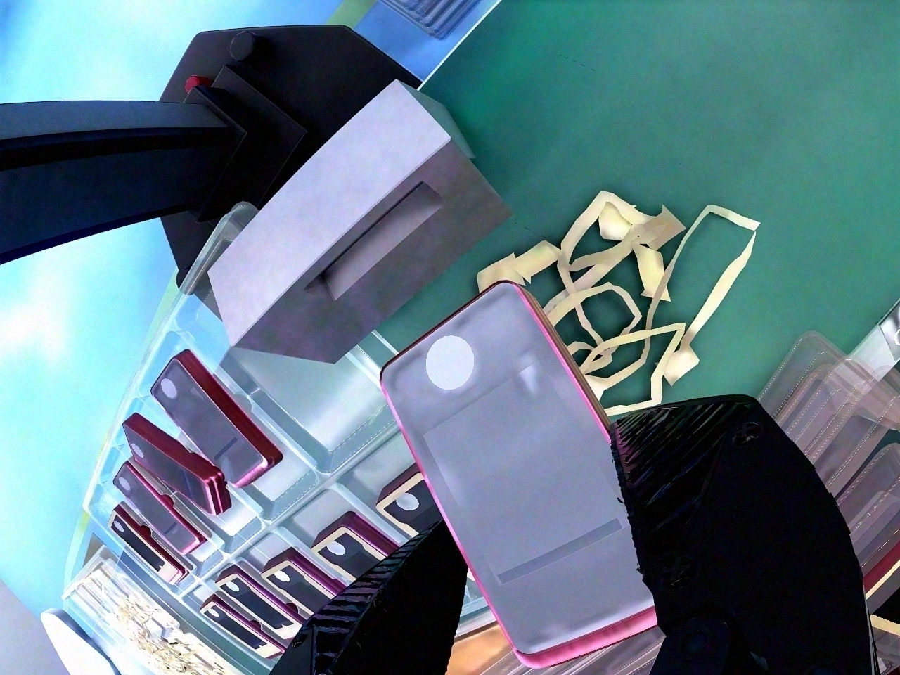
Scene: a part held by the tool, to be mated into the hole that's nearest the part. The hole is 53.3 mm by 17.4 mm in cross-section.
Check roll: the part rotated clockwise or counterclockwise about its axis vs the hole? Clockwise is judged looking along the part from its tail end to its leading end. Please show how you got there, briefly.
Across its leading end, its midline runs from [391, 370] to [513, 281]
Matched to the hole, that would run from [390, 369] to [514, 282]
So it's rolled about 2° counterclockwise
=> Counterclockwise
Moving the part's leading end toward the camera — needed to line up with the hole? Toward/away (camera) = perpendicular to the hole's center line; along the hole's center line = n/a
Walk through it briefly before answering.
Leading end at [449, 328], hole at [373, 245]
Gap along the axis ≈ 35.8 mm
Pushed straight in, it lands at [396, 245]
Its miss has a component of 12.5 px away from the camera
Scale that way ≈ 1.71 px/mm
Offset = 12.5 / 1.71 = 7.3 mm
=> Yes
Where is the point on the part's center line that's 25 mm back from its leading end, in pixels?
[487, 398]
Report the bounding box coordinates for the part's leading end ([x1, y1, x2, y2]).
[376, 273, 522, 372]
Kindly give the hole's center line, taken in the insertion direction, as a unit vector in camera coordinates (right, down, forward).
[-0.50, -0.79, 0.36]
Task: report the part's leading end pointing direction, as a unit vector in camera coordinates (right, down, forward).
[-0.44, -0.82, 0.37]
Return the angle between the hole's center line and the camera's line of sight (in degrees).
54
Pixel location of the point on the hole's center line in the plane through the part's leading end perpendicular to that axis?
[425, 331]
